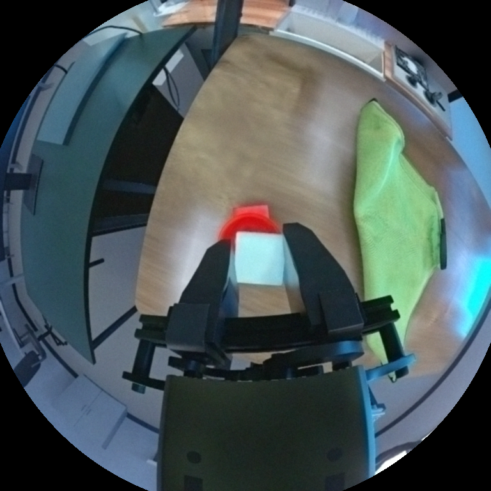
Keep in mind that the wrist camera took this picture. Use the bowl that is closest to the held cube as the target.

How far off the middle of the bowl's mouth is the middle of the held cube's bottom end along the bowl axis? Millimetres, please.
Unclear when looking along the axis: about 16 to 29 mm. A side view would help.
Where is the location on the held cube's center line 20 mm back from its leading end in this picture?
(259, 258)
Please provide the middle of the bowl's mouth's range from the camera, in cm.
12.7 cm
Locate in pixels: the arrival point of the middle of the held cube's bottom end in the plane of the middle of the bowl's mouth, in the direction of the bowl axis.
(260, 245)
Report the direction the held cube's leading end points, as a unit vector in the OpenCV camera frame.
[0.08, -0.08, 0.99]
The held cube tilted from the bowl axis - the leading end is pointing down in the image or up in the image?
down
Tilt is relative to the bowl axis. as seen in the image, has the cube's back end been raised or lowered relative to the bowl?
it's been raised.
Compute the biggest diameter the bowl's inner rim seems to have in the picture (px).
60 px
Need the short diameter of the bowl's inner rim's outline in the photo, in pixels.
58 px
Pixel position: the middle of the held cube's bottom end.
(260, 253)
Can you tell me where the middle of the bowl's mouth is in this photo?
(250, 246)
